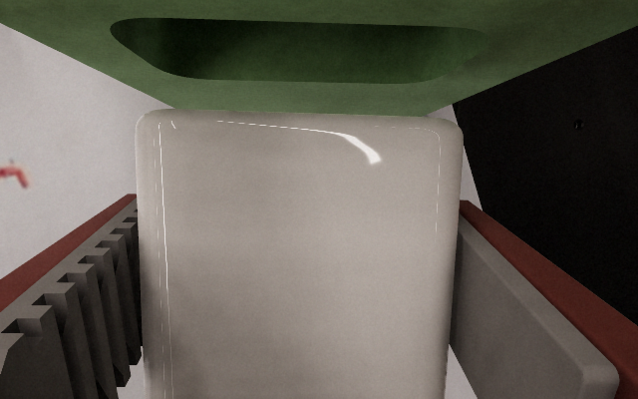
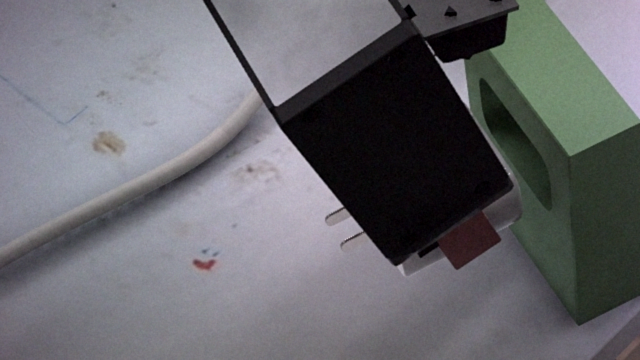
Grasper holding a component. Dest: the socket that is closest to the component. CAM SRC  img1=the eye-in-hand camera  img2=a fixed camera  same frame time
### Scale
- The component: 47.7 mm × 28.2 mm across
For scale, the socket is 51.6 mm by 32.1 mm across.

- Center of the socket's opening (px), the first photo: (303, 59)
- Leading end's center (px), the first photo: (302, 118)
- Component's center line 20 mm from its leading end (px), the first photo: (300, 238)
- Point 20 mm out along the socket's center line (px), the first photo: (302, 185)
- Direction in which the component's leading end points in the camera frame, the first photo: [0.02, -0.99, -0.13]
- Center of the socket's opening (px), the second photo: (515, 144)
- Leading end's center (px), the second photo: (492, 155)
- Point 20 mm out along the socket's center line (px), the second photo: (465, 167)
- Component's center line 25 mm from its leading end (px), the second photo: (431, 187)
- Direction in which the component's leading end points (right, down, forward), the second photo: [0.89, -0.45, 0.10]
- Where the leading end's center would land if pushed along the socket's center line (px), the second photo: (515, 145)
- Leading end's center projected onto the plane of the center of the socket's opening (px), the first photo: (303, 60)
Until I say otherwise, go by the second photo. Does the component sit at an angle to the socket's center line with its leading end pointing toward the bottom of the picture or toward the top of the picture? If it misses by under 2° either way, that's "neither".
neither
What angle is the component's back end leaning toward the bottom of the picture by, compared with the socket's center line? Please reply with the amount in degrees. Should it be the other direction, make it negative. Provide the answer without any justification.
1
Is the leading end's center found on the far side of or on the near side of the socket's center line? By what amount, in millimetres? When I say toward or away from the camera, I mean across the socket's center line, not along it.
Far side, 0.6 mm
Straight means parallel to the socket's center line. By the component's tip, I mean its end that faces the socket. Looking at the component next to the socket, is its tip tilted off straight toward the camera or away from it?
Its tip is tilted off toward the camera.
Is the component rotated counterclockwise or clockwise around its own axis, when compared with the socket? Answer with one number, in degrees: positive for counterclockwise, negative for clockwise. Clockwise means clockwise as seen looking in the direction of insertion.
-2
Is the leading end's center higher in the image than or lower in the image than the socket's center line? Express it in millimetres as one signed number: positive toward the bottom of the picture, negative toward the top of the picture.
0.4
